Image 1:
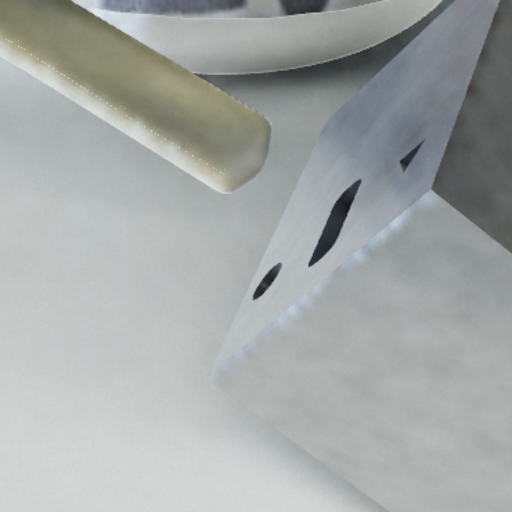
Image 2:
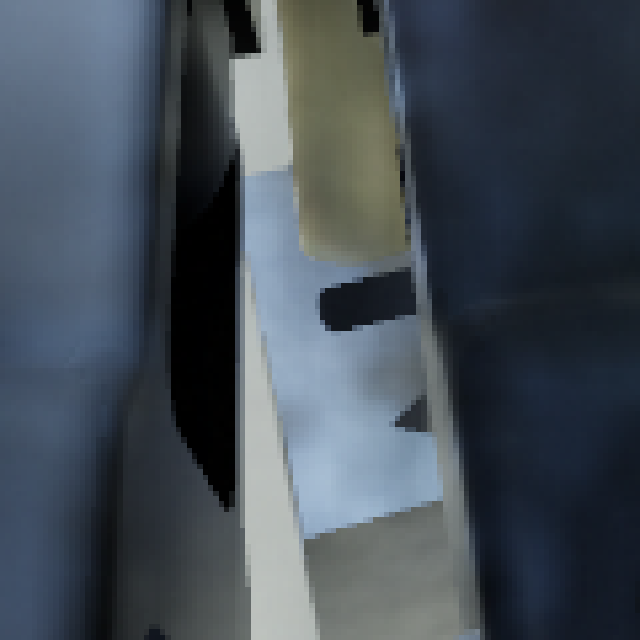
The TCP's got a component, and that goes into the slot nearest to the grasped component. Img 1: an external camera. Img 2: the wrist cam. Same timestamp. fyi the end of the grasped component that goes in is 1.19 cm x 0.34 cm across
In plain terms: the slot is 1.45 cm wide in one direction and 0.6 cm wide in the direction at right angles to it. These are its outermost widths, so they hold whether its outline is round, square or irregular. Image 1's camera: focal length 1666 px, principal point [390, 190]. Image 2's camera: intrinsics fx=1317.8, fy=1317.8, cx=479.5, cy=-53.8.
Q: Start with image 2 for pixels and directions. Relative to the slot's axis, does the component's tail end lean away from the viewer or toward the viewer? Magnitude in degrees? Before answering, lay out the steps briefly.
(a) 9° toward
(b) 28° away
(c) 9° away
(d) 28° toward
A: Leading end at [361, 258]
30 mm back along its center line: [340, 26]
If it were straight, that would be at [346, 62]
The difference has a component of 39.3 px away from the viewer
At about 8.06 px/mm, that's 39.3 / 8.06 = 4.9 mm
Its tail end leans asin(4.9 / 30) = 9° that way, so its leading end points toward the viewer
Final answer: c
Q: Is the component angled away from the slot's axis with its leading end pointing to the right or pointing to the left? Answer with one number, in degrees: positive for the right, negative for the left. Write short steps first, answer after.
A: Leading end at [361, 258]
30 mm back along its center line: [340, 26]
If it were straight, that would be at [346, 62]
The difference has a component of 4.3 px to the left
At about 11.18 px/mm, that's 4.3 / 11.18 = 0.4 mm
Its tail end leans asin(0.4 / 30) = 1° that way, so its leading end points to the right
Final answer: 1
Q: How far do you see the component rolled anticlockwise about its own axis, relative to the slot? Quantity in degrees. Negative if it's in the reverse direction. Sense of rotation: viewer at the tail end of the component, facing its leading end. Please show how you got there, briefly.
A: Across its leading end, its midline runs from [312, 262] to [409, 254]
Matched to the slot, that would run from [313, 269] to [408, 247]
So it's rolled about 11° clockwise
Final answer: -11
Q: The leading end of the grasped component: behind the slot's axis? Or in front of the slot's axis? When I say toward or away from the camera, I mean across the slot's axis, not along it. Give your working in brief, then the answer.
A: Image 2: leading end at [361, 258], slot at [383, 297]
Image 1: leading end at [264, 165], slot at [335, 222]
Let g be the gap along the axis, d the offset away from image 2's camera, and s the offset to the right in image 2
s ≈ -2.1 mm
In image 2 it looks 4.0 mm out along the axis: 0.54 g + 0.84 d + 0.01 s = 4.0
In image 1 it looks 10.7 mm out along the axis: 0.97 g + 0.18 d + 0.14 s = 10.7
Solving: g = 11.9 mm, d = -2.8 mm
Final answer: In front
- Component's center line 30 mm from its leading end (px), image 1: [42, 31]
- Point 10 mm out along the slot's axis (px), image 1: [271, 172]
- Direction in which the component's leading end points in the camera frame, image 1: [0.85, 0.52, 0.13]
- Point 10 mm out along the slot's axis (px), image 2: [380, 244]
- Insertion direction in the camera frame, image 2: [-0.02, 0.74, 0.67]
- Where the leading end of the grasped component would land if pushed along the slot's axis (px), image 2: [366, 321]
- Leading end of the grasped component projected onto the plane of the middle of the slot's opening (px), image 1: [341, 225]
